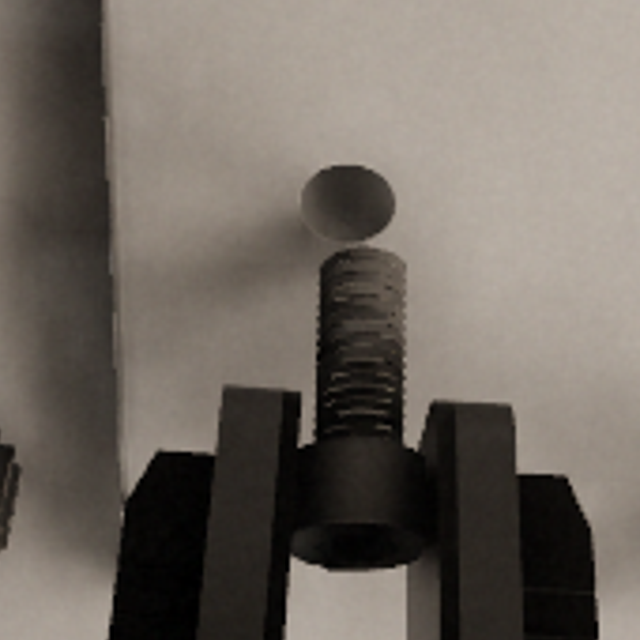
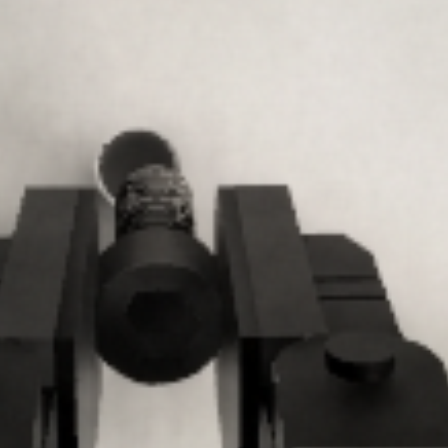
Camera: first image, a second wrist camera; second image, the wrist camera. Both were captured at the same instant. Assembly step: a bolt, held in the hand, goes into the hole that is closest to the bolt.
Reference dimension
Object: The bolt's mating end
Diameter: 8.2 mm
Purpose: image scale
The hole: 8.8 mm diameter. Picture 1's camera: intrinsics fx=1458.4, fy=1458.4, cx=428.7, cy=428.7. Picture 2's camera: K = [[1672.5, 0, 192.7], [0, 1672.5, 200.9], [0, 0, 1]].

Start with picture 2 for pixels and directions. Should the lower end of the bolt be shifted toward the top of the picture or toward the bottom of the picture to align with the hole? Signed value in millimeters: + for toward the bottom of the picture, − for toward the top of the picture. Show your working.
Leading end at (154, 200), hole at (137, 170)
Gap along the axis ≈ 5.7 mm
Pushed straight in, it lands at (153, 197)
Its miss has a component of 27.1 px toward the bottom of the picture
Scale that way ≈ 9.07 px/mm
Offset = 27.1 / 9.07 = 3.0 mm
Answer: -3.0

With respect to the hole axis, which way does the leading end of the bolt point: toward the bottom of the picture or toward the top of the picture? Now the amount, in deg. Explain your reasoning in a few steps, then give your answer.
Leading end at (154, 200)
20 mm back along its center line: (157, 284)
If it were straight, that would be at (157, 208)
The difference has a component of 77.0 px toward the bottom of the picture
At about 10.46 px/mm, that's 77.0 / 10.46 = 7.4 mm
Its rear end leans asin(7.4 / 20) = 22° that way, so its leading end points toward the top of the picture
Answer: 22° up

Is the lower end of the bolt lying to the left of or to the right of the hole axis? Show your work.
Leading end at (154, 200), hole at (137, 170)
Gap along the axis ≈ 5.7 mm
Pushed straight in, it lands at (153, 197)
Its miss has a component of 15.7 px right
Scale that way ≈ 9.08 px/mm
Offset = 15.7 / 9.08 = 1.7 mm
Answer: Right

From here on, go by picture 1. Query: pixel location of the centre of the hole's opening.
(347, 205)

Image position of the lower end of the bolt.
(363, 267)

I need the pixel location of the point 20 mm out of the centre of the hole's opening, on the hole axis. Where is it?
(349, 341)

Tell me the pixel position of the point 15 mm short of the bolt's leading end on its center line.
(359, 411)

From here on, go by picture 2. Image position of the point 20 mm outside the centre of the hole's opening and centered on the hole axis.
(139, 175)

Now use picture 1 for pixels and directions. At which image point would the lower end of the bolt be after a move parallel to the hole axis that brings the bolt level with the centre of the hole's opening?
(362, 231)
